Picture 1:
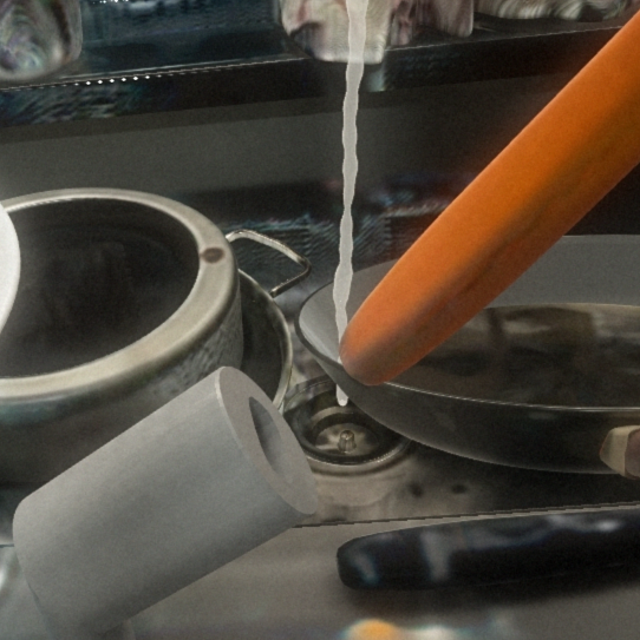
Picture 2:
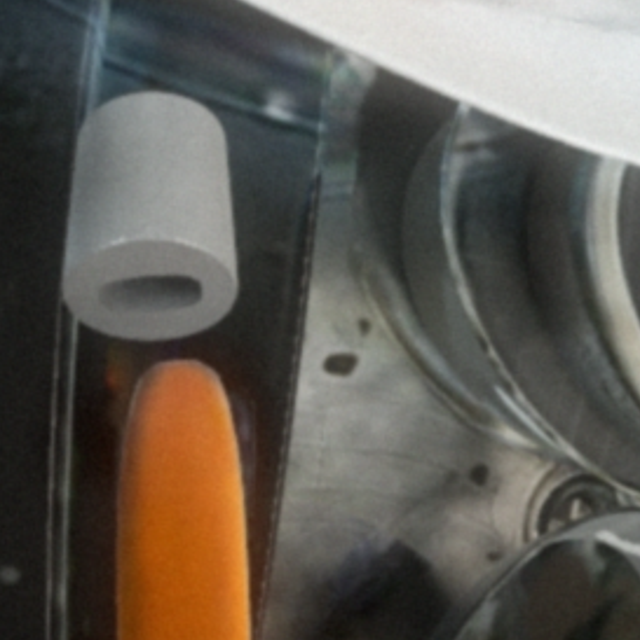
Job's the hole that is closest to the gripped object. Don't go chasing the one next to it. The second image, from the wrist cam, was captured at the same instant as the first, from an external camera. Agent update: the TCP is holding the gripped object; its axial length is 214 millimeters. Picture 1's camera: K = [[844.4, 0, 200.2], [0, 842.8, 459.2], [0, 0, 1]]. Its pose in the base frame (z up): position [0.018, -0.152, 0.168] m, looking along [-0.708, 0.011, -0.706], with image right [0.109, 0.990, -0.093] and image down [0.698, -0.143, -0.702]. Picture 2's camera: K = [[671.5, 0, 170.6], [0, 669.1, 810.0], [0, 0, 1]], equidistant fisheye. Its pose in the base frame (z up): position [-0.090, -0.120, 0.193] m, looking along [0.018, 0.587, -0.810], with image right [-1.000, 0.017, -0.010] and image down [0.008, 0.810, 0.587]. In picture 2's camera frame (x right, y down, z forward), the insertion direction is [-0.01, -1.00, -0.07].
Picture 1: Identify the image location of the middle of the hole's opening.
(270, 439)
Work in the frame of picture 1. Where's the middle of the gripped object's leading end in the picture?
(352, 368)
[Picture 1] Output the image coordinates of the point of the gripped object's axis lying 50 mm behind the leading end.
(599, 122)
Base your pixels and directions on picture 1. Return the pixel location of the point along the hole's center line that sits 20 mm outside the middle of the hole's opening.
(371, 377)
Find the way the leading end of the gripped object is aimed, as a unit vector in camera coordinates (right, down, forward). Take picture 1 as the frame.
[-0.59, 0.62, 0.51]
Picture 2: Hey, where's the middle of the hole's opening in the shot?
(150, 294)
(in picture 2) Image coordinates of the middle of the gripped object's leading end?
(179, 371)
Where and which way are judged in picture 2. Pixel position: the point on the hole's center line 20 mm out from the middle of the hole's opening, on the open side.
(149, 383)
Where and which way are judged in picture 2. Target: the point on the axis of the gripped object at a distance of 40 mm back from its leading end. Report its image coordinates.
(184, 567)
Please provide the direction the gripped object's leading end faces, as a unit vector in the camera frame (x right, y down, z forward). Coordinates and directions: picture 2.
[-0.01, -0.98, 0.21]
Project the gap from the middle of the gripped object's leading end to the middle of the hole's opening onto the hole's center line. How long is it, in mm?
17 mm
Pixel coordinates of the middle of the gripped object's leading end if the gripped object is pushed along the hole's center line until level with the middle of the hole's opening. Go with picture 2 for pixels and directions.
(177, 294)
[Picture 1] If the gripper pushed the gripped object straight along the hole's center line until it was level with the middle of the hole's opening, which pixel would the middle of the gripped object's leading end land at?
(266, 421)
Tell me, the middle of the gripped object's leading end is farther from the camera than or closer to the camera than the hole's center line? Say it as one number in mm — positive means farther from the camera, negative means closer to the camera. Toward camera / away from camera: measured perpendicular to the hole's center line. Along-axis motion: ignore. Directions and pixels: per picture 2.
0
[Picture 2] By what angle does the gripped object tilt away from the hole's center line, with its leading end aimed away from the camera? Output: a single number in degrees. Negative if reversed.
16
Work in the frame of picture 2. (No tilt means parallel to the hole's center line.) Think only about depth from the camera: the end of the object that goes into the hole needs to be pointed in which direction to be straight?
Toward the camera
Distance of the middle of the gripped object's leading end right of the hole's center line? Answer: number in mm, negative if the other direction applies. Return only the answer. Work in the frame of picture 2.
5
